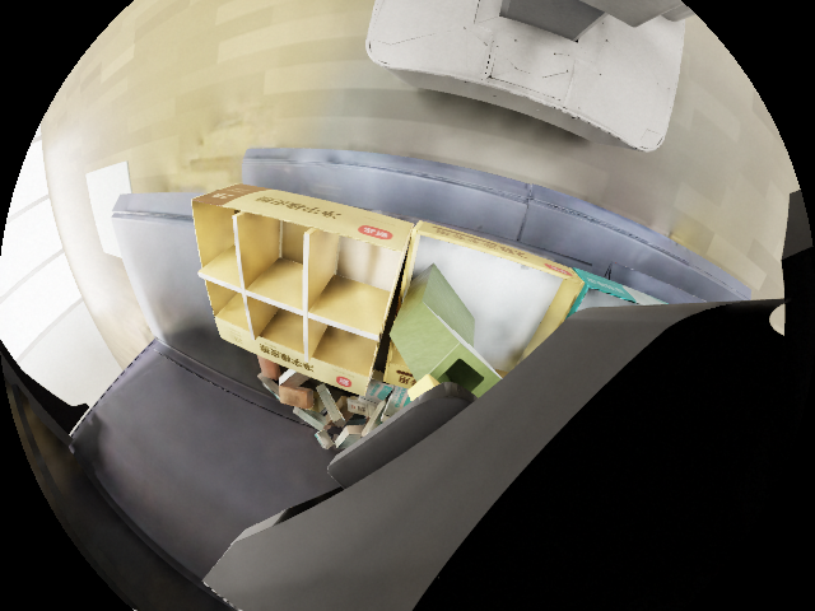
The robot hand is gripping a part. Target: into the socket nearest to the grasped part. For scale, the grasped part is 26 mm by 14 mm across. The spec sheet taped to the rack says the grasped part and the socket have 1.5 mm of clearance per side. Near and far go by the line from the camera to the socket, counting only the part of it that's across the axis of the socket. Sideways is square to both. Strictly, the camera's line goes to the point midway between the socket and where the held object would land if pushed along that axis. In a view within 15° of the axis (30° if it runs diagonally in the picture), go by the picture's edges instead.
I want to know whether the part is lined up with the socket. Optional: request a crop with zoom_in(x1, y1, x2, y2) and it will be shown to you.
zoom_in(310, 280, 500, 470)
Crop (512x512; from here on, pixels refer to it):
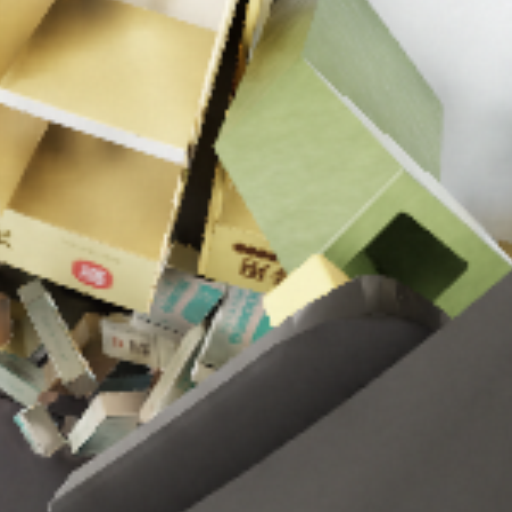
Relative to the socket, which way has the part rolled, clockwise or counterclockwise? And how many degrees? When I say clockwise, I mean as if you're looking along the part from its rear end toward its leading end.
clockwise, 4°
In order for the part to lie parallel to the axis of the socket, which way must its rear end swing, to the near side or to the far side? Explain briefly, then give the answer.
If it were straight, the part would be seen about 51° from end-on
It's seen about 45° from end-on
Its rear end leans 51 - 45 = 6° to the near side, so its leading end points to the far side
Answer: far side
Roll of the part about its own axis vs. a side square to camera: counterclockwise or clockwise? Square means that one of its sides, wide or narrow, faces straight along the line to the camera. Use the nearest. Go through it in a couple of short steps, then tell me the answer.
Across its leading end, its midline runs from (302, 329) to (357, 283)
Square to the camera, that would run from (296, 323) to (362, 290)
So it's rolled about 18° counterclockwise
Answer: counterclockwise
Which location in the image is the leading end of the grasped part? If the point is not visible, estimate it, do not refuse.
(329, 307)
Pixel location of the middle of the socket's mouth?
(409, 269)
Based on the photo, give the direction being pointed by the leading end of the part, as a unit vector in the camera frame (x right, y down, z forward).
[-0.25, -0.37, 0.89]
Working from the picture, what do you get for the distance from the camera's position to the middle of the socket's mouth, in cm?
15.5 cm
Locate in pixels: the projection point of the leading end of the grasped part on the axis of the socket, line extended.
(416, 278)
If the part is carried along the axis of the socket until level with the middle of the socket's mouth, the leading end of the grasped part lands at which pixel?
(323, 296)
